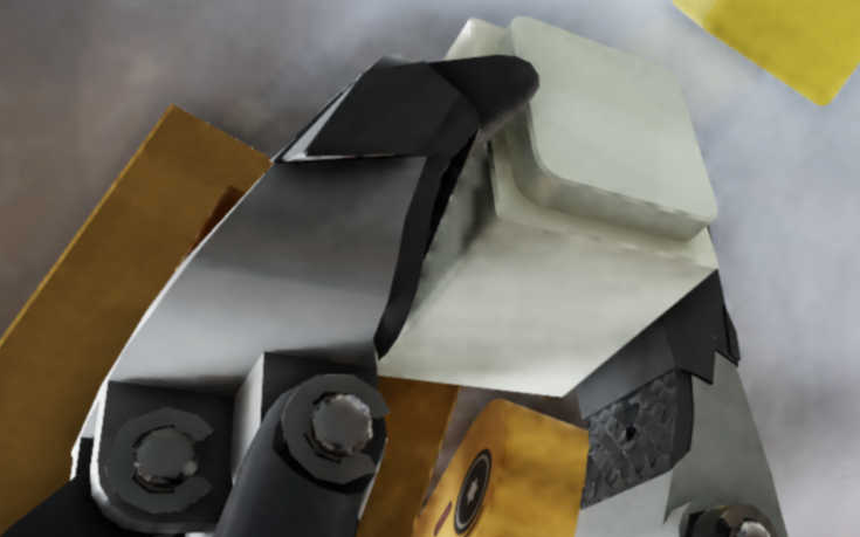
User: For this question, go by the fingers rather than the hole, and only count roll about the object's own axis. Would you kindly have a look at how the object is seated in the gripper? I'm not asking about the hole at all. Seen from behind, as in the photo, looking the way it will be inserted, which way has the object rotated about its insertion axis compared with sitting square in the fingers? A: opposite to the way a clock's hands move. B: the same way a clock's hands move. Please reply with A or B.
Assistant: A
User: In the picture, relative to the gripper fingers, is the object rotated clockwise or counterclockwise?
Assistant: It's rotated counterclockwise.
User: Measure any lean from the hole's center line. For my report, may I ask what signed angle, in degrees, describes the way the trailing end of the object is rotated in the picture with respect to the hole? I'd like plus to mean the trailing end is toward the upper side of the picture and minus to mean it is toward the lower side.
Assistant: +8°
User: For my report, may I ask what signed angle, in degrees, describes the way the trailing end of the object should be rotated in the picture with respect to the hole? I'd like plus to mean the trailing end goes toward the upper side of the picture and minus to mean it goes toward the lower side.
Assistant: -8°
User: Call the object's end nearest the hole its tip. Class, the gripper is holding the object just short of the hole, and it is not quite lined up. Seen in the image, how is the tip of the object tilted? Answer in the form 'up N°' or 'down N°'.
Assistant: down 8°
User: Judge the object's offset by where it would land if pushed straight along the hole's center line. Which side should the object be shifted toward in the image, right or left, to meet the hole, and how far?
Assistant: Left, 20 mm
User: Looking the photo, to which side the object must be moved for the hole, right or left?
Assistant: Left
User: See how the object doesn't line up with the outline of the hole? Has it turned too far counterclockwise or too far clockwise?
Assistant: counterclockwise
